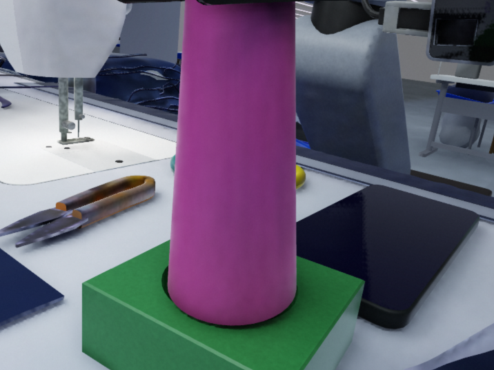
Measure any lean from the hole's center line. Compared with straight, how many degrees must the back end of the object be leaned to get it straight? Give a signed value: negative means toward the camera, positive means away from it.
+4°

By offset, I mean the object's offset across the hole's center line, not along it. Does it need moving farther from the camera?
Yes.

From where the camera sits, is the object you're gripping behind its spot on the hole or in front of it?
In front

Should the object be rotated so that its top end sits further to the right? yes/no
yes
